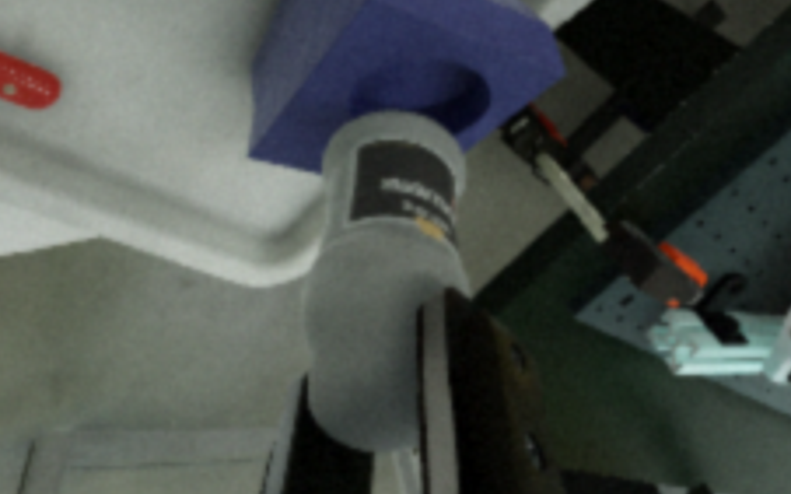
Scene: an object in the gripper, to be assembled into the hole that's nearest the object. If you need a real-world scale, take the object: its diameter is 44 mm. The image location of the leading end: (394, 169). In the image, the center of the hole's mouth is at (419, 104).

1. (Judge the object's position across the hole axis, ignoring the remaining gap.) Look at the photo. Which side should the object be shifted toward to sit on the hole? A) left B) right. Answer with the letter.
B
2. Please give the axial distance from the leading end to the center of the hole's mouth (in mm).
24.3
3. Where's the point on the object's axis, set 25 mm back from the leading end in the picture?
(390, 230)
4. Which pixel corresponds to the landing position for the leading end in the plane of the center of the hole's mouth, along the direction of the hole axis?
(391, 104)
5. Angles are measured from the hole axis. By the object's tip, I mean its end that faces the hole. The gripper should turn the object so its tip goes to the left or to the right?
So the tip goes to the left.
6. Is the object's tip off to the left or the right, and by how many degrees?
The right, 3°
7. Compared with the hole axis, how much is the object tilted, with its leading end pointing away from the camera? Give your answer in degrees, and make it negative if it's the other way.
23
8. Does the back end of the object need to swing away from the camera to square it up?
Yes
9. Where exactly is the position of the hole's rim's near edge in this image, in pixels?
(417, 58)
